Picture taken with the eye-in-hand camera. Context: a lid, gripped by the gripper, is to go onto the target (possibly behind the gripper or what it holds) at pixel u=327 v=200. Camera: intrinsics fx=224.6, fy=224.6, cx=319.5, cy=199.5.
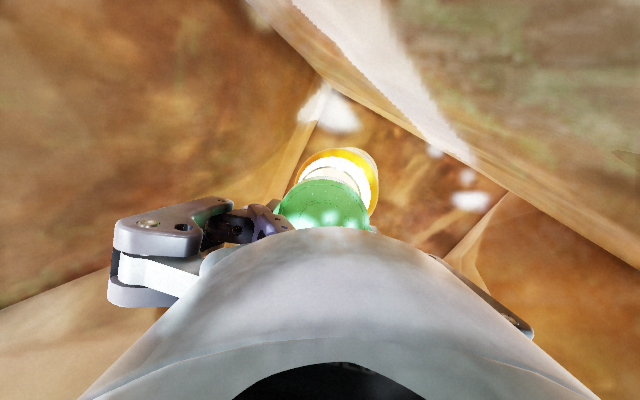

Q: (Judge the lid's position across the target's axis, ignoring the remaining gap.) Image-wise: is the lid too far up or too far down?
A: Too far down

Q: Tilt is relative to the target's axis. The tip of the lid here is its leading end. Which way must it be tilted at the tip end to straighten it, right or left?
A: right

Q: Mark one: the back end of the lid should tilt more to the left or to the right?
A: left

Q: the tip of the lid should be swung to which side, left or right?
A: right
